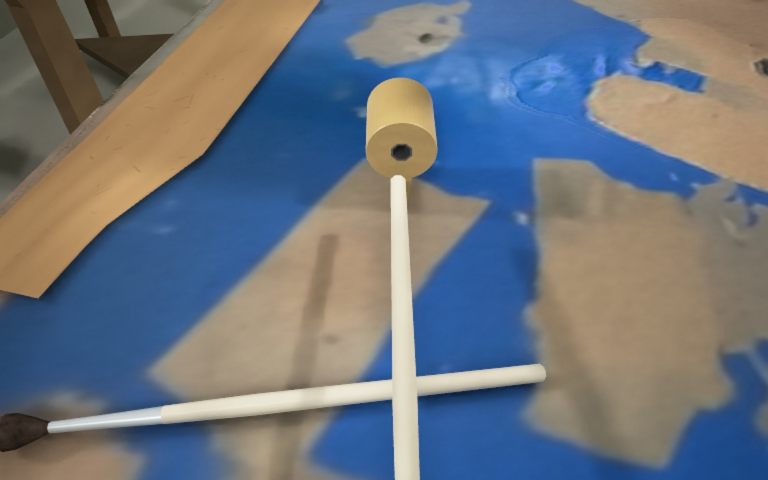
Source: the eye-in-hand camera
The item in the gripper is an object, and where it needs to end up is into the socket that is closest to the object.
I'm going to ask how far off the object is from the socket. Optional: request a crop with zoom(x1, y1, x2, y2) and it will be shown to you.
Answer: zoom(350, 120, 470, 240)
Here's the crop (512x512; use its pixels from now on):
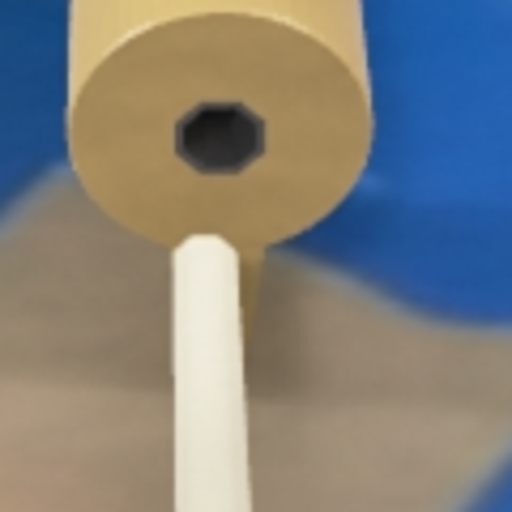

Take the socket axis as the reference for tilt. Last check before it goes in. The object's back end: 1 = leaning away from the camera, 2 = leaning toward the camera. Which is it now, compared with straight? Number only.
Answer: 2

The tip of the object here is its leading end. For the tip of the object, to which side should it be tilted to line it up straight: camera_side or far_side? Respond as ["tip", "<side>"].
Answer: ["tip", "camera_side"]
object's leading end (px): (204, 256)
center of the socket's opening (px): (220, 137)
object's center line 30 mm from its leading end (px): (210, 453)
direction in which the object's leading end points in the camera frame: [0.00, -0.66, 0.75]

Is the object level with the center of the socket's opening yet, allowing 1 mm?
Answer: no
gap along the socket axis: 0.019 m
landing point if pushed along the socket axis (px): (201, 135)
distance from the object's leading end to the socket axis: 0.002 m
